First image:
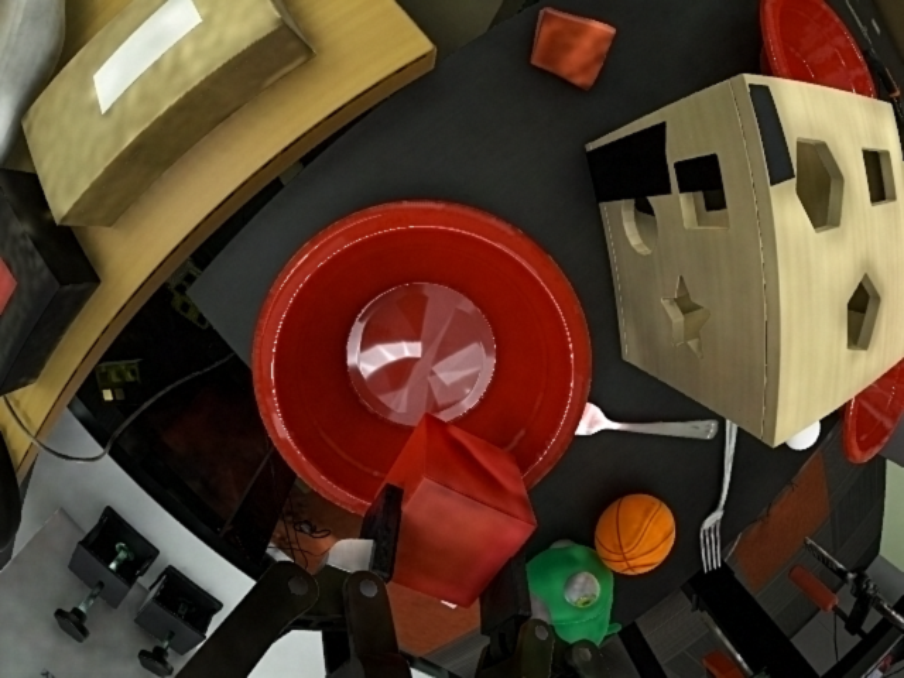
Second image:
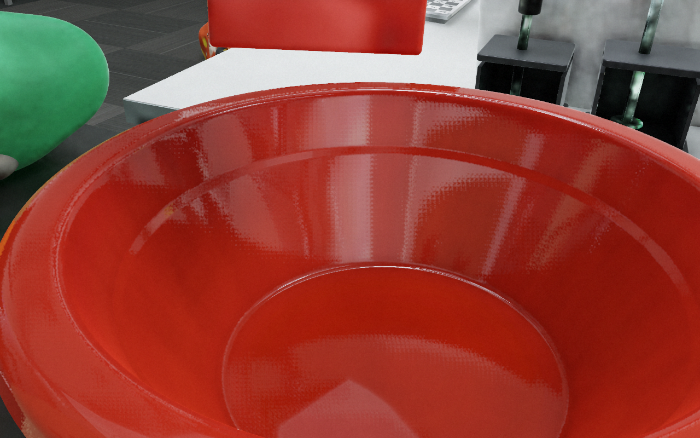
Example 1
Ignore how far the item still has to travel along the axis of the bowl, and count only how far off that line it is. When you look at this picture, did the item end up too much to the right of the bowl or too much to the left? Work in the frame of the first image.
right
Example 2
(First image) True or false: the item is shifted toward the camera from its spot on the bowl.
False
